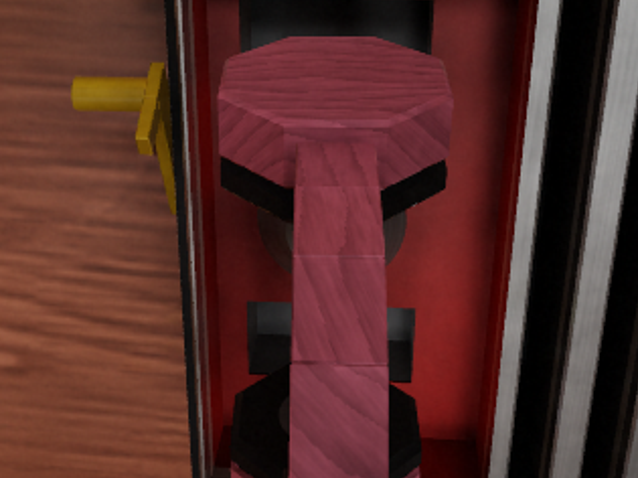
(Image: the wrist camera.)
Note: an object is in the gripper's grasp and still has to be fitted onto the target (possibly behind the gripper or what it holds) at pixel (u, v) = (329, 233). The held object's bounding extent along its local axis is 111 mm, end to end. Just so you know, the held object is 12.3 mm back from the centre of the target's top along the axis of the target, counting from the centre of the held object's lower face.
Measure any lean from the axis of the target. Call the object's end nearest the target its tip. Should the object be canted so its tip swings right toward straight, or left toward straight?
Right
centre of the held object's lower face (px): [327, 250]
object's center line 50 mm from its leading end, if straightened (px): [312, 370]
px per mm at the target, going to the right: 4.0
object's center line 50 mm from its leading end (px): [329, 384]
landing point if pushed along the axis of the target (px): [329, 227]

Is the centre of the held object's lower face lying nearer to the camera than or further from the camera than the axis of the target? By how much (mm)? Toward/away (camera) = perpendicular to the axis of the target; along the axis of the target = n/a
nearer, 1.7 mm

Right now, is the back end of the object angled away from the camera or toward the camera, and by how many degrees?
Away from the camera, 3 degrees

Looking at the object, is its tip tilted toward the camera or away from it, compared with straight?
toward

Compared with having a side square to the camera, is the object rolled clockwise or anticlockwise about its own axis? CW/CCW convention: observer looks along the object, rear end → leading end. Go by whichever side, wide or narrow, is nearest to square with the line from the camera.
clockwise
